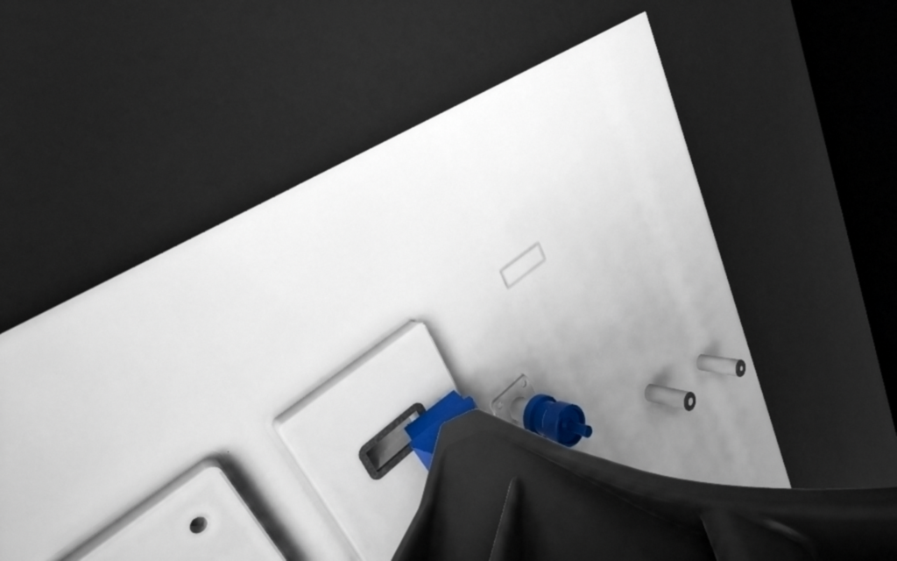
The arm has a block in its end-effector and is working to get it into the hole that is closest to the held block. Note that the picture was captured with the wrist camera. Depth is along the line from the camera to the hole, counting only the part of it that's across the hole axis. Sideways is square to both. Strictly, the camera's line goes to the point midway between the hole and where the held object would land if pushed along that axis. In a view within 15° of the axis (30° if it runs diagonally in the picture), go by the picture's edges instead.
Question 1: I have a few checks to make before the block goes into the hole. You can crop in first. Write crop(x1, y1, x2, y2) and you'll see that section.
crop(320, 280, 530, 490)
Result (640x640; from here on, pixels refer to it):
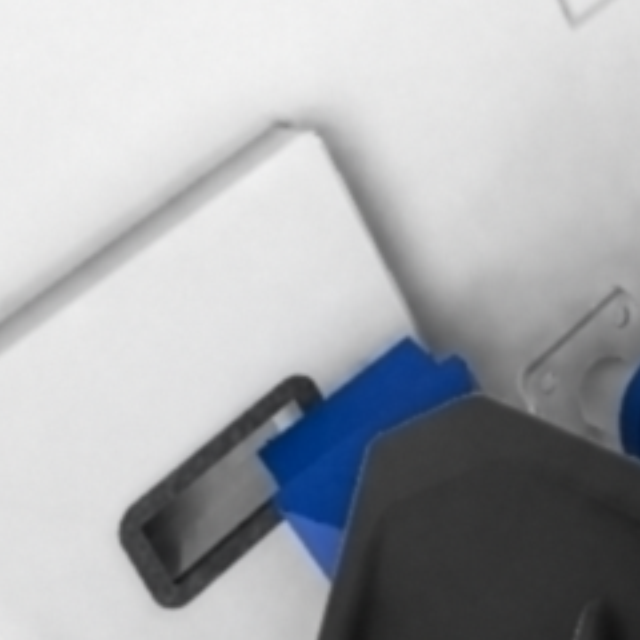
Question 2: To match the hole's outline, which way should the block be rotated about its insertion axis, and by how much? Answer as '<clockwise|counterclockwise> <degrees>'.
clockwise 5
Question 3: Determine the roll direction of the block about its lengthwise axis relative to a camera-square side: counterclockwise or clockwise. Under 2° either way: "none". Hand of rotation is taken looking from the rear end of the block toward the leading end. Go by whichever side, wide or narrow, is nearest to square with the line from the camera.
clockwise
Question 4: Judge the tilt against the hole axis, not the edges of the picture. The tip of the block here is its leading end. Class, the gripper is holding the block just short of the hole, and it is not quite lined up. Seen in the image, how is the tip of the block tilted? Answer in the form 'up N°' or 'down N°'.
up 13°
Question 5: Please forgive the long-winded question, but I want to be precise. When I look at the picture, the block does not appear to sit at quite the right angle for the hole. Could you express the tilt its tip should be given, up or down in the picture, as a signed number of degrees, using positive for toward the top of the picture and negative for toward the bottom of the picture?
-13°
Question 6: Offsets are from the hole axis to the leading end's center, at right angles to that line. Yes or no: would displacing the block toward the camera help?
Yes
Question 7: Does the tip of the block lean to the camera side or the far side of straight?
It leans to the far side, by 3°.
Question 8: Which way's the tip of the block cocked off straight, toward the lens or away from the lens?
Away
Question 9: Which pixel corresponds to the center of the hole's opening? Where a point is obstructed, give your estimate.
(237, 489)
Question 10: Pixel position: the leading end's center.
(349, 417)
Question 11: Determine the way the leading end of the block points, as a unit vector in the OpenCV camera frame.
[-0.40, -0.19, 0.90]
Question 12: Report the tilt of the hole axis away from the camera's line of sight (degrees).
33°
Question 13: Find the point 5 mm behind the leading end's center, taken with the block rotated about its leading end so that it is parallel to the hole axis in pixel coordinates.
(377, 430)
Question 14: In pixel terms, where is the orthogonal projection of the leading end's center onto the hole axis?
(252, 497)
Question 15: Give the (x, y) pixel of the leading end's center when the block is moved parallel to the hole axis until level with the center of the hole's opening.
(333, 410)
